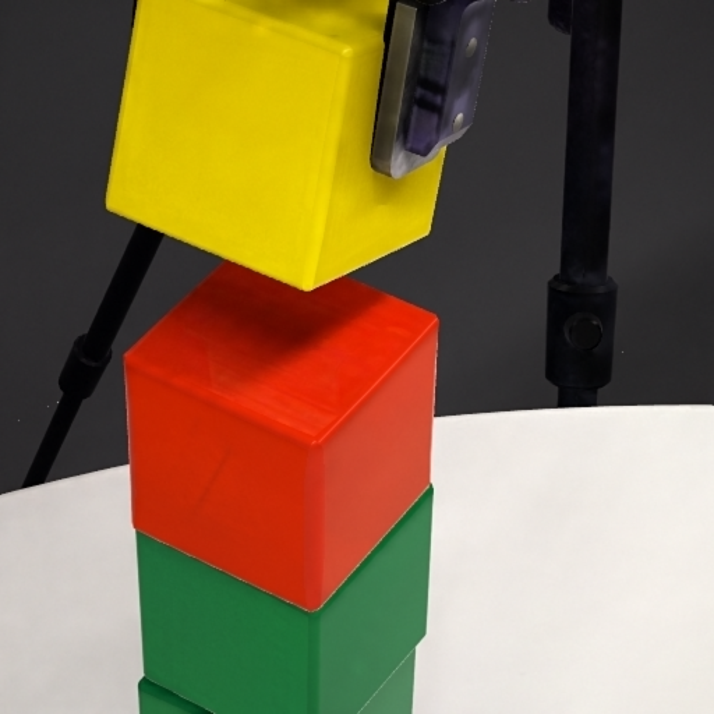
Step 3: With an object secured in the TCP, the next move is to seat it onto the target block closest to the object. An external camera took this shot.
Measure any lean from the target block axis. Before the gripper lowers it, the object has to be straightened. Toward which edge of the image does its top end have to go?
Left

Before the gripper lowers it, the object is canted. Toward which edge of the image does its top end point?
Right

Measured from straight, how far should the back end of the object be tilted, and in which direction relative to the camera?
16°, toward the camera

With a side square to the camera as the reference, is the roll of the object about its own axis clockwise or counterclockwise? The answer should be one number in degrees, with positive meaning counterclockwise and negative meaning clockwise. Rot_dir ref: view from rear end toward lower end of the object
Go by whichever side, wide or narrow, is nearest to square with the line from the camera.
-29

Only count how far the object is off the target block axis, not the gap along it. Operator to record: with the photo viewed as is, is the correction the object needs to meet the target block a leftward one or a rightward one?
Rightward

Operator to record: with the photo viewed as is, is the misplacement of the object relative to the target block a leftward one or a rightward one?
Leftward

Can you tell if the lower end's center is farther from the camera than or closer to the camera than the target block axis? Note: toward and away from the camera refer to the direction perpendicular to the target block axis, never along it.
farther

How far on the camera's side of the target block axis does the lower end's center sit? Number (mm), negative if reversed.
-4.6

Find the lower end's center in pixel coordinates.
(269, 223)

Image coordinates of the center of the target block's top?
(282, 333)

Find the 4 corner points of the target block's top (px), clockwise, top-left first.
(118, 353), (249, 233), (443, 312), (318, 442)

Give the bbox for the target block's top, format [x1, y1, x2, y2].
[118, 233, 443, 442]

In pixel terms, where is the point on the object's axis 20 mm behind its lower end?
(285, 132)

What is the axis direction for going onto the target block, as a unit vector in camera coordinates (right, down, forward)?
[-0.01, 0.76, 0.65]

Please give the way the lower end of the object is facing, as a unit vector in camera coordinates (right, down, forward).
[-0.18, 0.90, 0.40]

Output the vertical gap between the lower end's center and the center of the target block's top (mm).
25.7

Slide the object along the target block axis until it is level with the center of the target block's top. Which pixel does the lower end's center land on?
(270, 319)

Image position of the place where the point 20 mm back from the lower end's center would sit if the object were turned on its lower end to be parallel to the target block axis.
(268, 144)
